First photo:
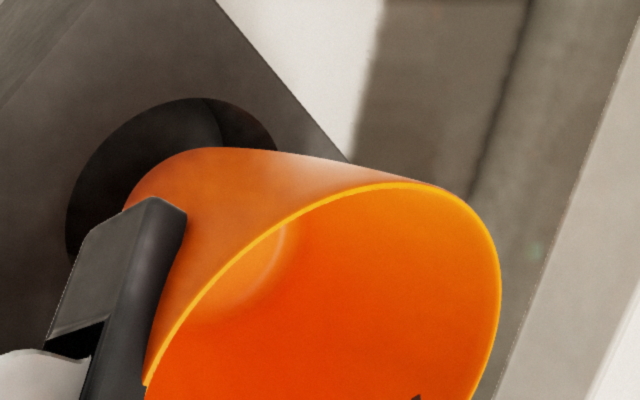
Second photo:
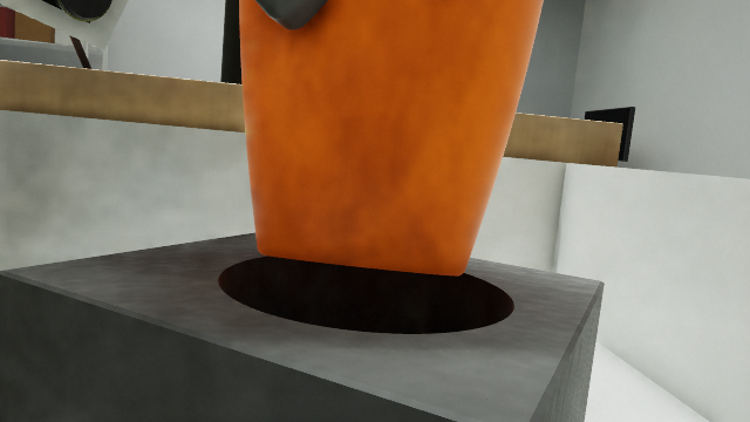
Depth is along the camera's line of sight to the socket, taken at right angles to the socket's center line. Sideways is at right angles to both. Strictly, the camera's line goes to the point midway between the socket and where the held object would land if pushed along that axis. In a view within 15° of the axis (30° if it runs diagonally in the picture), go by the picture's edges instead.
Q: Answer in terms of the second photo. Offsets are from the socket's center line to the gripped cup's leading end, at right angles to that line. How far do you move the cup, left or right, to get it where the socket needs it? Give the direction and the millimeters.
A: 2 mm right
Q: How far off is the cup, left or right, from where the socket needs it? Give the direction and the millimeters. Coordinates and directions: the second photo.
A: 2 mm left
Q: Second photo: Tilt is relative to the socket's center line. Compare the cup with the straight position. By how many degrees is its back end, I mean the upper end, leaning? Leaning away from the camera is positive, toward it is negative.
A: +11°
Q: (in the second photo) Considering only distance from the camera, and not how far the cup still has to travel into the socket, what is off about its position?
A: It is too close to the camera
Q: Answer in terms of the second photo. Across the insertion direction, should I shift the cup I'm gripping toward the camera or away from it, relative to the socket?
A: I should shift it away from the camera.
